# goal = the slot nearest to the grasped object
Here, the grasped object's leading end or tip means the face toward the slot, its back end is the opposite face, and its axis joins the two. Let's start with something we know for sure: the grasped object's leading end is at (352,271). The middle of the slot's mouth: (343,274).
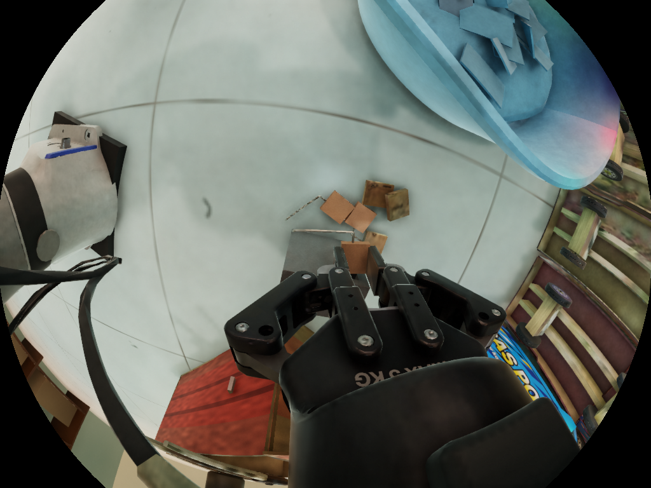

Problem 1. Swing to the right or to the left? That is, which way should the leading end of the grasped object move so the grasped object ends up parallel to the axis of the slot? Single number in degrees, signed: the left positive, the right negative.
14

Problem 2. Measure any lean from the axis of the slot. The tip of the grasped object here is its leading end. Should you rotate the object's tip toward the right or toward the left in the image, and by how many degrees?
Toward the left, 14°
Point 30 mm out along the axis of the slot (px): (355,240)
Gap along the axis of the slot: 4.8 mm
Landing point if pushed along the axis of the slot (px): (350,276)
